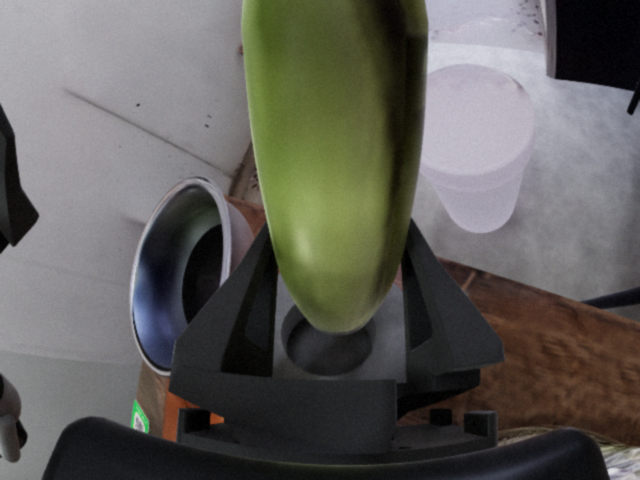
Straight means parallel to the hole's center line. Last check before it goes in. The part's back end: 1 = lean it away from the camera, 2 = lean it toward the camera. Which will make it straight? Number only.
2
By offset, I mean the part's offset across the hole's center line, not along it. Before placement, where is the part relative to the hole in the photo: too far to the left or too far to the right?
It's too far to the right.
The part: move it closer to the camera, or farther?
Closer
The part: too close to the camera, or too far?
Too far
